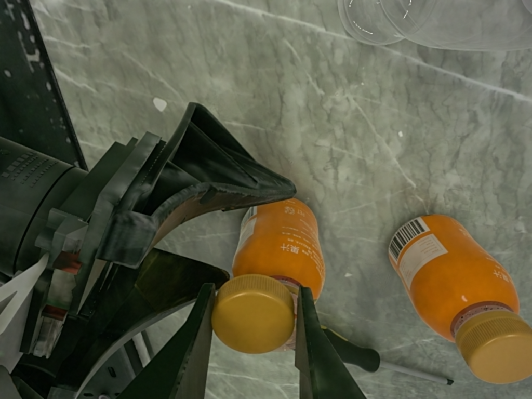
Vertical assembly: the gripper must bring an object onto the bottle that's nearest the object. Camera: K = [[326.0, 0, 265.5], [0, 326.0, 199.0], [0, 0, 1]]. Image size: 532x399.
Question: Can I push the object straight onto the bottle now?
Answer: No. Shift the object 12.9 mm to the right and 22.2 mm further from the camera. Then slide it straight on.

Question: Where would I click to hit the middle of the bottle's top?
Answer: (277, 330)

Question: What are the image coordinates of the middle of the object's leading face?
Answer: (254, 306)

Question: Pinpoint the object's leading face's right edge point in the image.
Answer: (294, 308)

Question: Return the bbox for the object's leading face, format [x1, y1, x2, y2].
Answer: [215, 273, 294, 335]

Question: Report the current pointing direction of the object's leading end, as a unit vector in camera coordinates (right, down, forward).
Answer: [0.03, -0.41, 0.91]

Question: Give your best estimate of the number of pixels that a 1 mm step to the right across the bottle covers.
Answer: 1.8

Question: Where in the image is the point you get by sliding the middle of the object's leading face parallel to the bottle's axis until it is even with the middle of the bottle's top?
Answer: (255, 297)

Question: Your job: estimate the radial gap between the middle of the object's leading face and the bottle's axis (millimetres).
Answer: 25.7 mm
